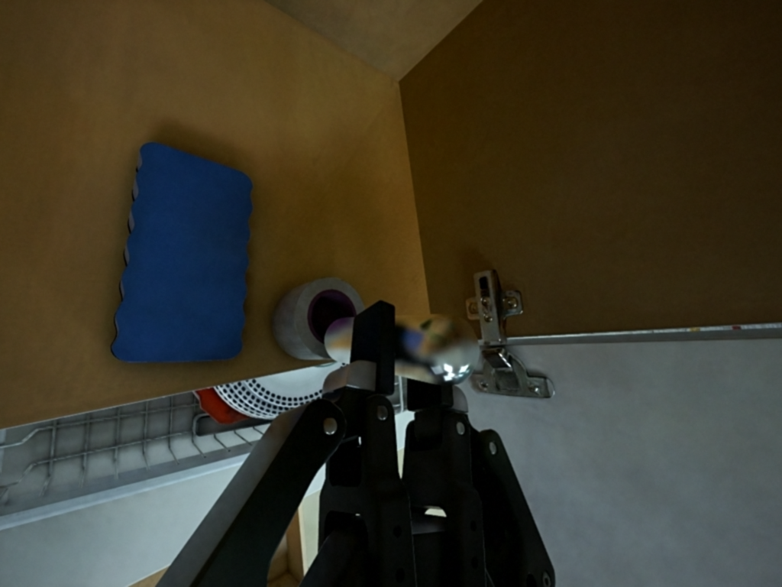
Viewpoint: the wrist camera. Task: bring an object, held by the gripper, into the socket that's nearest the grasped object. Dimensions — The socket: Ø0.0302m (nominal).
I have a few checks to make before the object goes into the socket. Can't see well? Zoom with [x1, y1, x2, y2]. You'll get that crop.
[270, 230, 490, 450]
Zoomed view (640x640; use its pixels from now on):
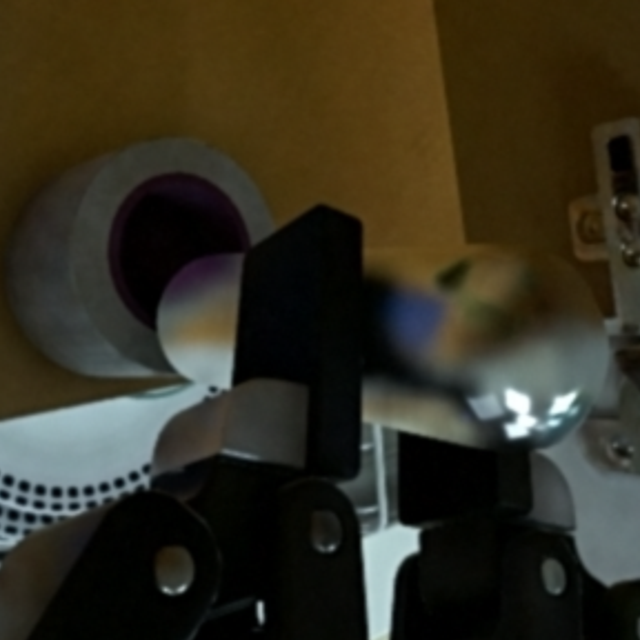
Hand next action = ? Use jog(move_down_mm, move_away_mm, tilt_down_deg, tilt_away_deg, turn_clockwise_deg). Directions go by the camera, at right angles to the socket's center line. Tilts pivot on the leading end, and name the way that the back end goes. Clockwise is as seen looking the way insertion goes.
jog(-14.2, 1.0, -4, 8, 0)
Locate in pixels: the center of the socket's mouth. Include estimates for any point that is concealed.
(184,253)
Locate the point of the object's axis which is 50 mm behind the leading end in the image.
(356,332)
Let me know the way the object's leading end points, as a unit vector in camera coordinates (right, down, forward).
[-0.57, 0.08, 0.82]
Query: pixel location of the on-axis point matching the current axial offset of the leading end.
(210,248)
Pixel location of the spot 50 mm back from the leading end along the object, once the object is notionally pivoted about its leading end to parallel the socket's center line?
(385,304)
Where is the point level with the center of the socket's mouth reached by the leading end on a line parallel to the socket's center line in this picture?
(188,321)
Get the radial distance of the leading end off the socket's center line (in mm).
14.2 mm
